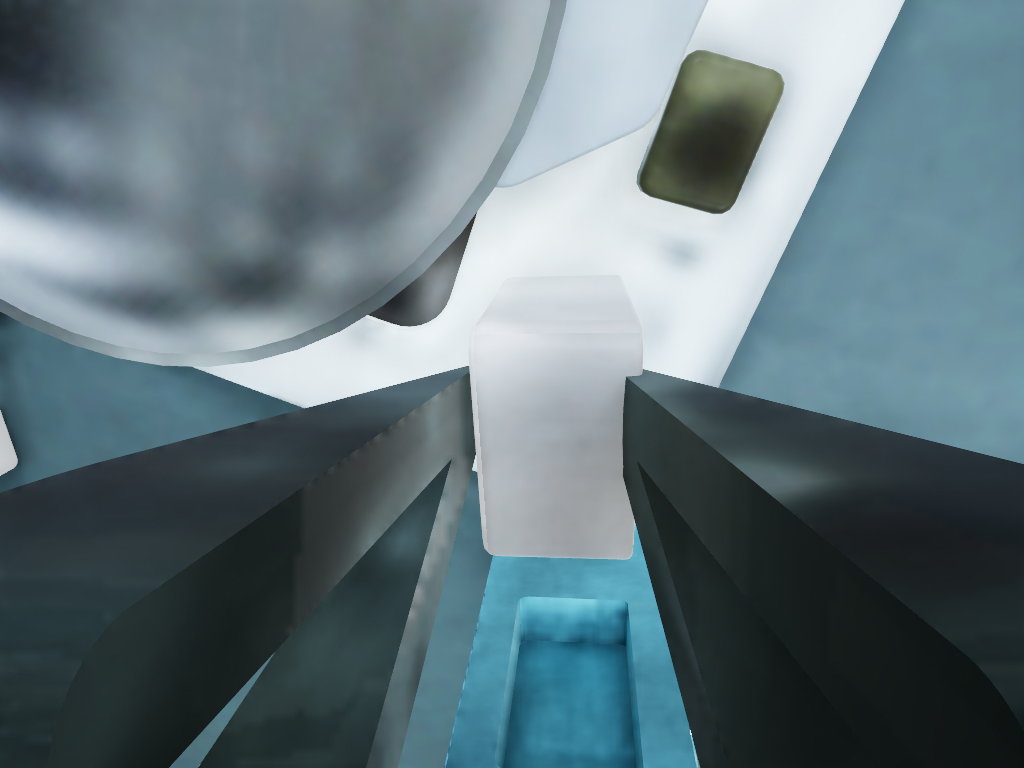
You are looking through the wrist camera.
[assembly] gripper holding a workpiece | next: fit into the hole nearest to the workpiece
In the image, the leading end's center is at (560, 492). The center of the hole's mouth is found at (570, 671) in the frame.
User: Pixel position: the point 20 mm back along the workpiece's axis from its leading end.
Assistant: (559, 387)

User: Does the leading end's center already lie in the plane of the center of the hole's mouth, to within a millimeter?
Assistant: No

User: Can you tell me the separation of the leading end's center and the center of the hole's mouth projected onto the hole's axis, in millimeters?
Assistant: 38.3 mm

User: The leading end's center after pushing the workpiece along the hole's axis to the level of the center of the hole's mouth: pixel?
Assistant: (561, 669)

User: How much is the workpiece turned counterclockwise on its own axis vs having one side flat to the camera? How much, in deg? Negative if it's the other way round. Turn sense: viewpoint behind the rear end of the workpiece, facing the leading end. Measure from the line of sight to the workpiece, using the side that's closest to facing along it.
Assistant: -2

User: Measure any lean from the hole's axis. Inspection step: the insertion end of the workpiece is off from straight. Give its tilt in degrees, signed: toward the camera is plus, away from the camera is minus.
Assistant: -4°

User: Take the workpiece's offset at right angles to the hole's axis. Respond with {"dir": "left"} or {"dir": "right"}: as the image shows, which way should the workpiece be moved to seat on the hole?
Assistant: {"dir": "right"}

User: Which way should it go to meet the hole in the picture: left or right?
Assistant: Right
